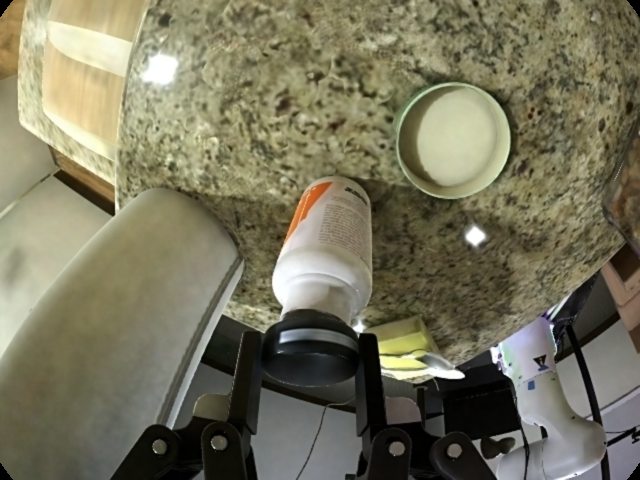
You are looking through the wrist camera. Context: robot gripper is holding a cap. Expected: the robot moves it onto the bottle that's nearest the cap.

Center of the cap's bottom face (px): (311, 341)
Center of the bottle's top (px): (313, 329)
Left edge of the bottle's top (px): (278, 323)
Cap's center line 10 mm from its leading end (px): (310, 362)
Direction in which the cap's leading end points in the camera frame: [0.00, -0.64, 0.77]
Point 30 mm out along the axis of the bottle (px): (302, 393)
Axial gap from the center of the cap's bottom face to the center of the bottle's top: 6.4 mm
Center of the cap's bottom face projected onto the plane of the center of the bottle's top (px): (313, 329)
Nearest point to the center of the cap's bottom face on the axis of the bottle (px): (311, 342)

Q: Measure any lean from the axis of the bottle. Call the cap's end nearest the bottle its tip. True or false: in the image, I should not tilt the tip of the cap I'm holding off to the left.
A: True

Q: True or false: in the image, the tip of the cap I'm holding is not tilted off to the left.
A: False

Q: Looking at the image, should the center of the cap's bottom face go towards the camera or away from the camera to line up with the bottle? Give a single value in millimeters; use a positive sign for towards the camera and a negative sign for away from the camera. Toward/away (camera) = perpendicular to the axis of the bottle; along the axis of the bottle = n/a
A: -0.3
